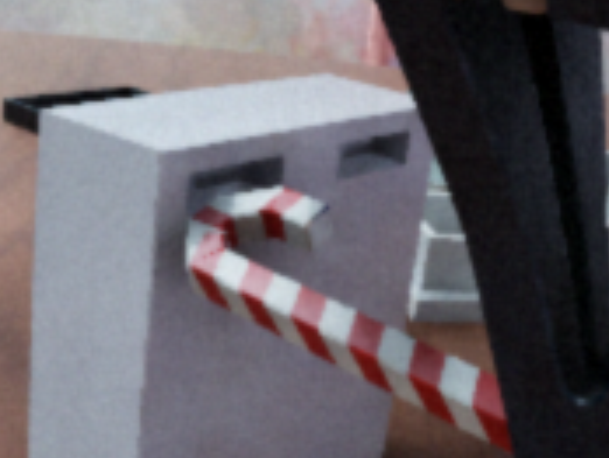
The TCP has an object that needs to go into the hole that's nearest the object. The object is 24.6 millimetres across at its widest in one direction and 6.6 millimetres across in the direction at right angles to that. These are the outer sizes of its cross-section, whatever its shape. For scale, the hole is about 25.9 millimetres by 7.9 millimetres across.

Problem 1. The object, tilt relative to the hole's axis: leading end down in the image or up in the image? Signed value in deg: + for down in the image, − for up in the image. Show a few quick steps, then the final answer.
Leading end at [205, 222]
50 mm back along its center line: [440, 330]
If it were straight, that would be at [446, 316]
The difference has a component of 15.5 px down in the image
At about 6.69 px/mm, that's 15.5 / 6.69 = 2.3 mm
Its rear end leans asin(2.3 / 50) = 3° that way, so its leading end points up in the image
Answer: -3

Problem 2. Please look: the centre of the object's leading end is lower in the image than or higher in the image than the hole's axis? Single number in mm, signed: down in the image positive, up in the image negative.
8.2

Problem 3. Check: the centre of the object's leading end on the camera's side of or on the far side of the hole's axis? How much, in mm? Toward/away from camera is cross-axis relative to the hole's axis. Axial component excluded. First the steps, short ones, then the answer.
Leading end at [205, 222], hole at [237, 184]
Gap along the axis ≈ 0.9 mm
Pushed straight in, it lands at [201, 220]
Its miss has a component of 20.9 px towards the camera
Scale that way ≈ 3.54 px/mm
Offset = 20.9 / 3.54 = 5.9 mm
Answer: 5.9 mm to the camera's side

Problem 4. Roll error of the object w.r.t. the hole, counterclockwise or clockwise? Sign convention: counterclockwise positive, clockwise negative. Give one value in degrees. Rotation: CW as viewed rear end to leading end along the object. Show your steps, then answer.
Across its leading end, its midline runs from [183, 238] to [225, 205]
Matched to the hole, that would run from [183, 227] to [226, 217]
So it's rolled about 25° counterclockwise
Answer: 25
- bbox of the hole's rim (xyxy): [185, 154, 285, 217]
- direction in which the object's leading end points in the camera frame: [-0.71, -0.32, 0.62]
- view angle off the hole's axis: 51°
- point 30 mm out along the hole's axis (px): [372, 232]
